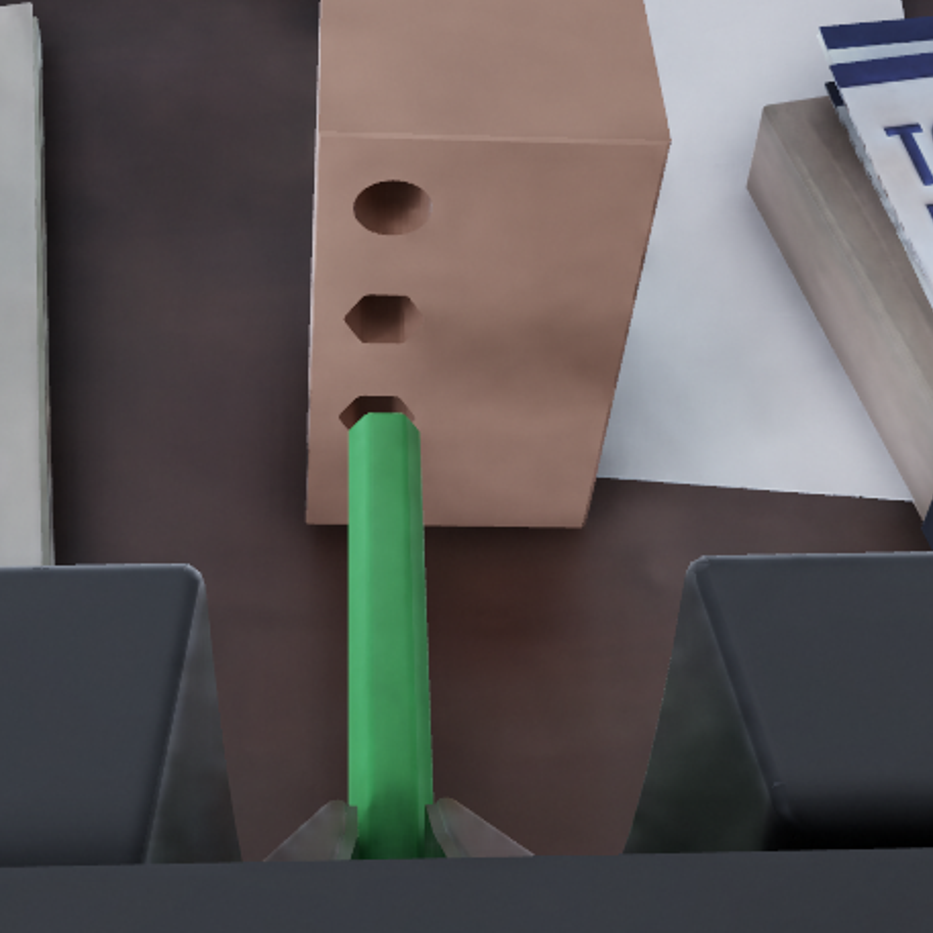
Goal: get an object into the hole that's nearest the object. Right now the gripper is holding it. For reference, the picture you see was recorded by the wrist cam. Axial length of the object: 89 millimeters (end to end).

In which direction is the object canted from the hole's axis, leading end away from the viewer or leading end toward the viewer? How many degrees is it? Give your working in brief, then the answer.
If it were straight, the object would be seen about 53° from end-on
It's seen about 55° from end-on
Its tail end leans 55 - 53 = 2° away from the viewer, so its leading end points toward the viewer
=> Toward, 2°
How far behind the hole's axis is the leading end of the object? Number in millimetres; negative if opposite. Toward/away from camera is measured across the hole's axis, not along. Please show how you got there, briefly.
Leading end at (384, 429), hole at (384, 319)
Gap along the axis ≈ 18.5 mm
Pushed straight in, it lands at (382, 300)
Its miss has a component of 19.5 px toward the viewer
Scale that way ≈ 5.59 px/mm
Offset = 19.5 / 5.59 = 3.5 mm
=> -3.5
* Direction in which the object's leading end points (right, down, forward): [-0.02, -0.69, 0.72]
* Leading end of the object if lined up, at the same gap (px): (386, 448)
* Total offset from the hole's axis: 3.5 mm
